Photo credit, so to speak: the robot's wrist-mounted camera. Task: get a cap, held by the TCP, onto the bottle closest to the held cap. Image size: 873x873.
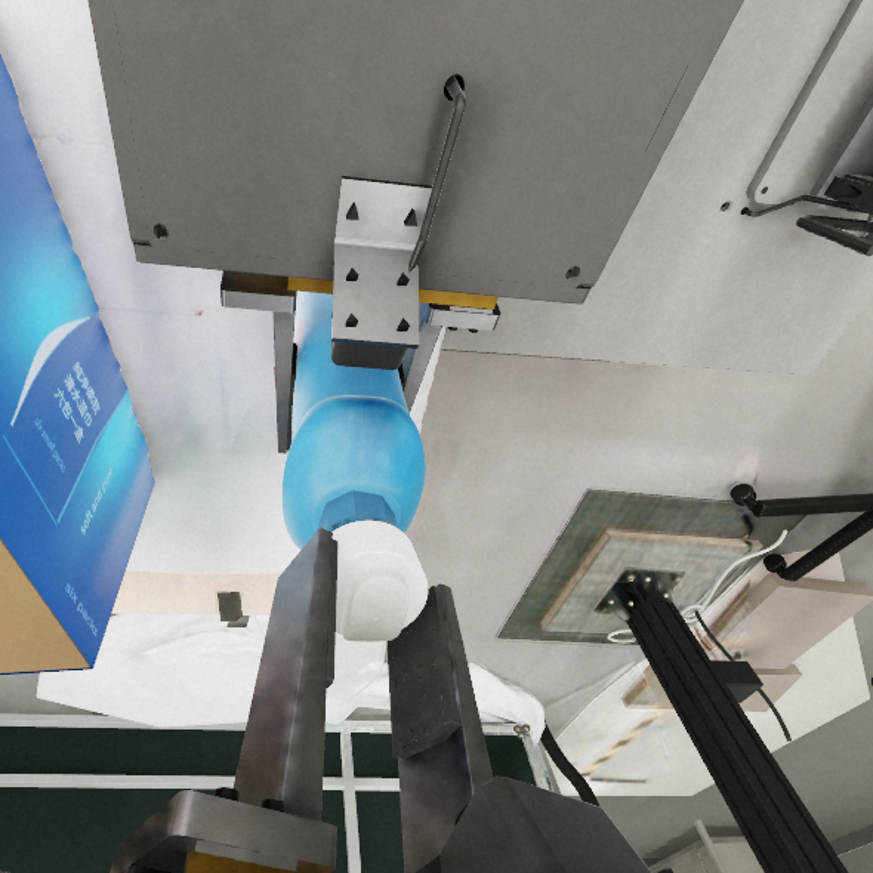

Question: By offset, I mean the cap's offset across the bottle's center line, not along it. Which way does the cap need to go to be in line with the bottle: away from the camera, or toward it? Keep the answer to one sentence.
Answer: It needs to go away from the camera.
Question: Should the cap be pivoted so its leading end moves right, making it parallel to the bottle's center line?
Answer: yes
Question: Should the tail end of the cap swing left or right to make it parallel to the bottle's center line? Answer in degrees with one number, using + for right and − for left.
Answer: -3
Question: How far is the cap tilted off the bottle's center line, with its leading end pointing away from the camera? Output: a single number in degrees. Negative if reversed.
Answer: +10
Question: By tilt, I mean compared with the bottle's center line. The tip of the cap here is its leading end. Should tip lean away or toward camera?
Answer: toward
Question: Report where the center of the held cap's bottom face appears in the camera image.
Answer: [363, 564]
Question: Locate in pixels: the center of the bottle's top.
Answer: [359, 544]
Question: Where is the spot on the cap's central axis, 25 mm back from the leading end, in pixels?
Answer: [376, 619]
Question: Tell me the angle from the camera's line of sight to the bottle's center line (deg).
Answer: 44 degrees
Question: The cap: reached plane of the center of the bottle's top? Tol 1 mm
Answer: no
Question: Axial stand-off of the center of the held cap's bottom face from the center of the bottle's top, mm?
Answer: 14.8 mm
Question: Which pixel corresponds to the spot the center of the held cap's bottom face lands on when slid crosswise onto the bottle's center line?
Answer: [363, 577]
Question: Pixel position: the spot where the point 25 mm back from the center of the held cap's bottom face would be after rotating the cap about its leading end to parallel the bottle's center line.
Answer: [372, 631]
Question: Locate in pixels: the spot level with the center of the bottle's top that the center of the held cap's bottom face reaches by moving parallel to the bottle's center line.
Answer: [359, 531]
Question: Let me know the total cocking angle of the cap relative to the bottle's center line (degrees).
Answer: 10 degrees
